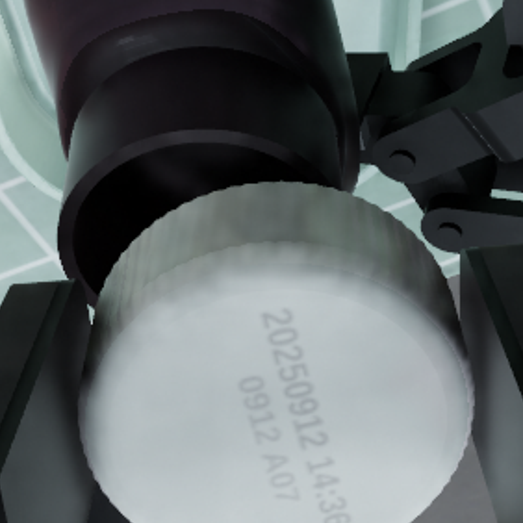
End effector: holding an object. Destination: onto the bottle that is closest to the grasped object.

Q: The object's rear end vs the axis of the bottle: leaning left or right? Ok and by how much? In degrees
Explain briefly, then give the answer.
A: Leading end at (277, 341)
10 mm back along its center line: (279, 394)
If it were straight, that would be at (281, 410)
The difference has a component of 2.1 px left
At about 9.34 px/mm, that's 2.1 / 9.34 = 0.2 mm
Its rear end leans asin(0.2 / 10) = 1° that way, so its leading end points right
So: 1° left

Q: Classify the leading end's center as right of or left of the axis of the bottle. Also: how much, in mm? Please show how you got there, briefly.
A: Leading end at (277, 341), bottle at (205, 246)
Gap along the axis ≈ 12.9 mm
Pushed straight on, it lands at (273, 264)
Its miss has a component of 67.5 px right
Scale that way ≈ 8.23 px/mm
Offset = 67.5 / 8.23 = 8.2 mm
So: 8.2 mm right

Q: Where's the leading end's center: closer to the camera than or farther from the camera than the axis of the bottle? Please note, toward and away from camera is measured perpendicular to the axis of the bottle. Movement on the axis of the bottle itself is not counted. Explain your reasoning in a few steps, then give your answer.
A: Leading end at (277, 341), bottle at (205, 246)
Gap along the axis ≈ 12.9 mm
Pushed straight on, it lands at (273, 264)
Its miss has a component of 20.9 px farther from the camera
Scale that way ≈ 6.01 px/mm
Offset = 20.9 / 6.01 = 3.5 mm
So: Farther

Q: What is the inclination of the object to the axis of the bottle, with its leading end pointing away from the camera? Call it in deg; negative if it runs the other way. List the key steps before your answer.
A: If it were straight, the object would be seen about 47° from end-on
It's seen about 34° from end-on
Its rear end leans 47 - 34 = 13° closer to the camera, so its leading end points farther from the camera
So: 13
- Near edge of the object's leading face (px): (278, 179)
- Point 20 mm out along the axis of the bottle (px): (203, 371)
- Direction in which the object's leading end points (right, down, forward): [-0.11, -0.44, 0.89]
